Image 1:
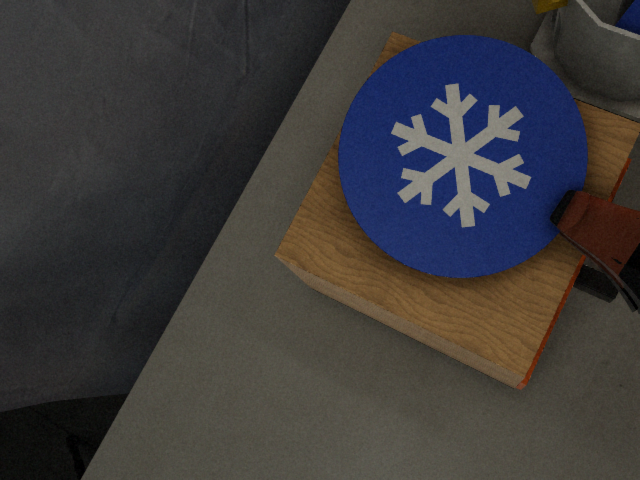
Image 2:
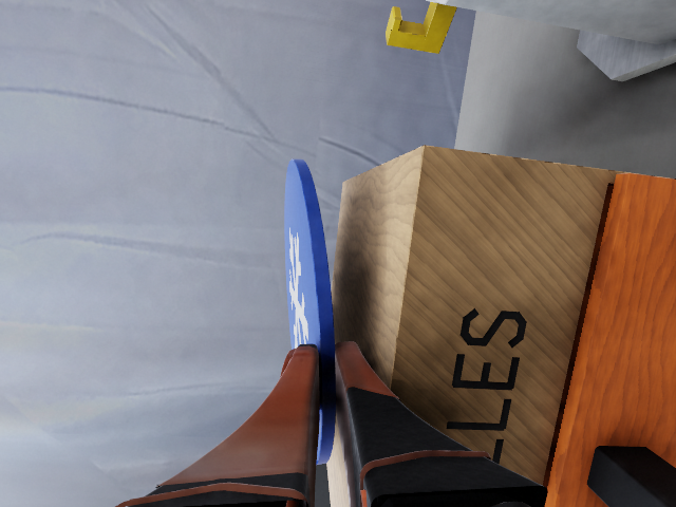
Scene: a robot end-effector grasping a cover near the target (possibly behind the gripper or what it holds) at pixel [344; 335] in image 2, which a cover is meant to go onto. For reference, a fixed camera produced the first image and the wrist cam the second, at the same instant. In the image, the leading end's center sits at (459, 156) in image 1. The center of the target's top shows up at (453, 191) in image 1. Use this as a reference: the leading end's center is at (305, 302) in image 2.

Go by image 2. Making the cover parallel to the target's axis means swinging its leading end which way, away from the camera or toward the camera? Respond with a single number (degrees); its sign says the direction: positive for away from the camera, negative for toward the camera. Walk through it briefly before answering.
If it were straight, the cover would be seen about 88° from end-on
It's seen about 83° from end-on
Its back end leans 88 - 83 = 5° toward the camera, so its leading end points away from the camera
So: -5

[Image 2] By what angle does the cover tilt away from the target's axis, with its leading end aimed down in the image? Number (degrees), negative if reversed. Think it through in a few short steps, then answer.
Leading end at (305, 302)
10 mm back along its center line: (287, 304)
If it were straight, that would be at (287, 301)
The difference has a component of 3.1 px down in the image
At about 1.9 px/mm, that's 3.1 / 1.9 = 1.6 mm
Its back end leans asin(1.6 / 10) = 9° that way, so its leading end points up in the image
So: -9

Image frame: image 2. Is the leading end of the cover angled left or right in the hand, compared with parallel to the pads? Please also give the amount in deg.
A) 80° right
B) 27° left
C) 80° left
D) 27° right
A
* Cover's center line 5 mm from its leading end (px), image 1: (460, 154)
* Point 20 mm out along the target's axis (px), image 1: (452, 181)
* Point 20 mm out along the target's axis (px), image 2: (307, 332)
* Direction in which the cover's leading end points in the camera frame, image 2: [0.97, -0.06, 0.22]
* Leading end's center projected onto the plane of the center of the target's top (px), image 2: (346, 305)
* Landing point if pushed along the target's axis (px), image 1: (460, 168)

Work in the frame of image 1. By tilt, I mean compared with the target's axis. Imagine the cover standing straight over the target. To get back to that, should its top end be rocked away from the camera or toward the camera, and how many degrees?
Away from the camera, 10 degrees.
